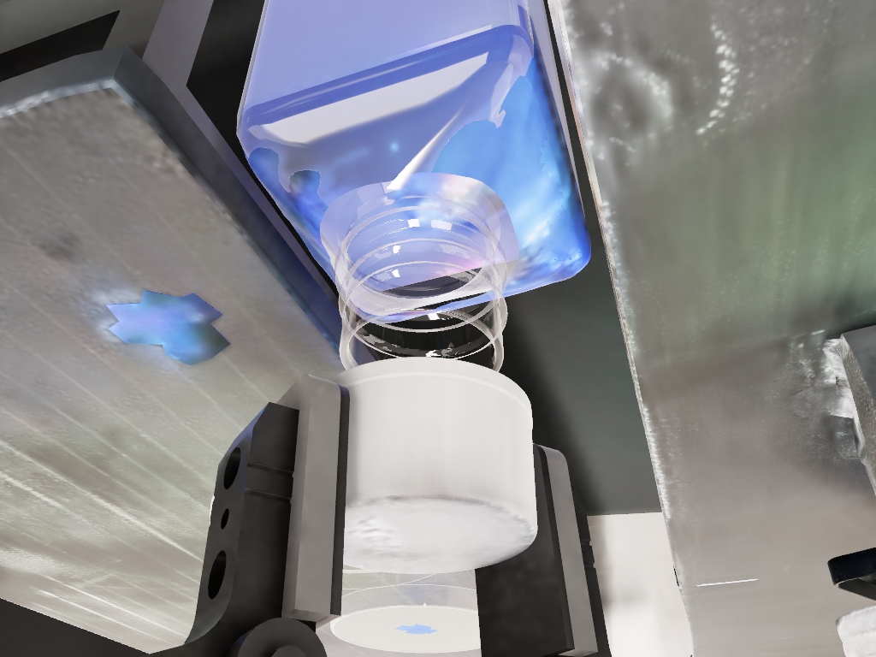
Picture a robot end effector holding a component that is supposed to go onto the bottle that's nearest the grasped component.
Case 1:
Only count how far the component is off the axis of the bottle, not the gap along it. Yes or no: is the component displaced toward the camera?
Yes
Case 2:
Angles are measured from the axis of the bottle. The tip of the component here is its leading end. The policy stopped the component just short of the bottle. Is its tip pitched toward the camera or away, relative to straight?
Its tip is pitched toward the camera.
